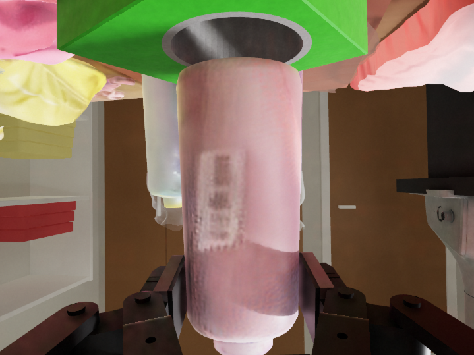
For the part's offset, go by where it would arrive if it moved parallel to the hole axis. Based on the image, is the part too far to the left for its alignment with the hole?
No
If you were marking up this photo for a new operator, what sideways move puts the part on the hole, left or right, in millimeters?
Left, 1 mm
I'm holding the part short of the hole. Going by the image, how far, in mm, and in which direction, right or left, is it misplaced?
1 mm, right
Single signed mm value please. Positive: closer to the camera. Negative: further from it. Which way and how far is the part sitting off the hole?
-3
